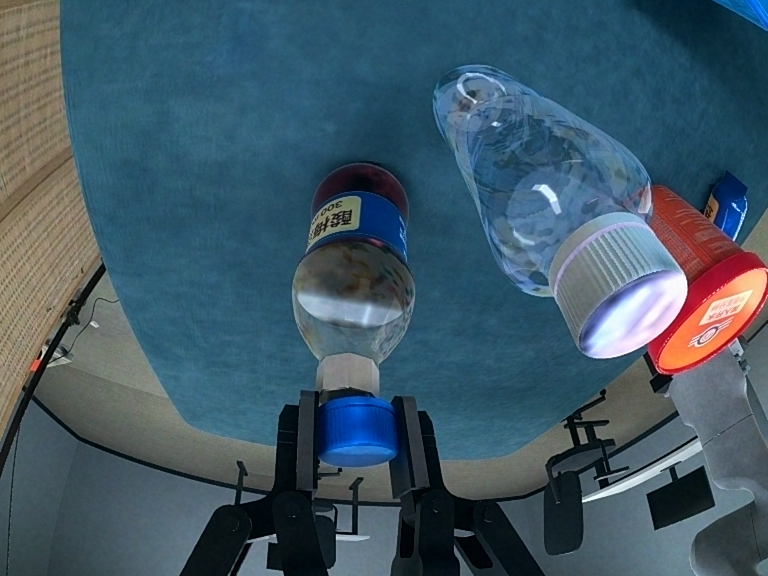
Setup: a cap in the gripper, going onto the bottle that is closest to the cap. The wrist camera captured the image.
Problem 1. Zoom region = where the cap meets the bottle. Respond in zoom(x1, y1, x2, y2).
zoom(280, 360, 430, 510)
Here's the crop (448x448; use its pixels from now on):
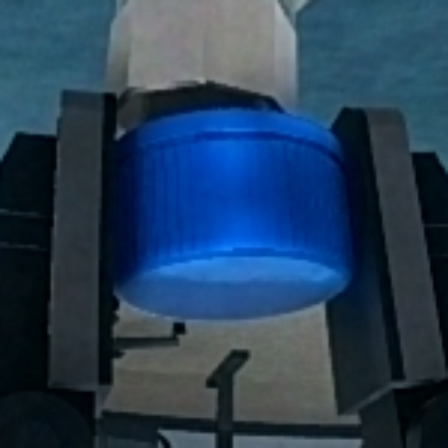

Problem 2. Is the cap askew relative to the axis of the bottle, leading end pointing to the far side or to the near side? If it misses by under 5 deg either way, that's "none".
none
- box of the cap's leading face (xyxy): [104, 107, 341, 206]
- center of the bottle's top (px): (198, 124)
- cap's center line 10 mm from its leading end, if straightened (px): (220, 233)
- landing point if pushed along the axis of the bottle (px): (224, 133)
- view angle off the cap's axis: 65.3 deg

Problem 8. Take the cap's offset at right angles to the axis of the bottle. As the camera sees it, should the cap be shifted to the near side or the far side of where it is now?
the near side

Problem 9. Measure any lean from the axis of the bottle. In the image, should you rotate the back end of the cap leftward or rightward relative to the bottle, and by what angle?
Leftward, 5.2°

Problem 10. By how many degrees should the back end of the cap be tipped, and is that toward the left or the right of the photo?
5.2°, toward the left.
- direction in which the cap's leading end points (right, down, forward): [-0.10, -0.70, 0.71]
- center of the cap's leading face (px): (223, 161)
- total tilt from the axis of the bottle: 5.3 deg
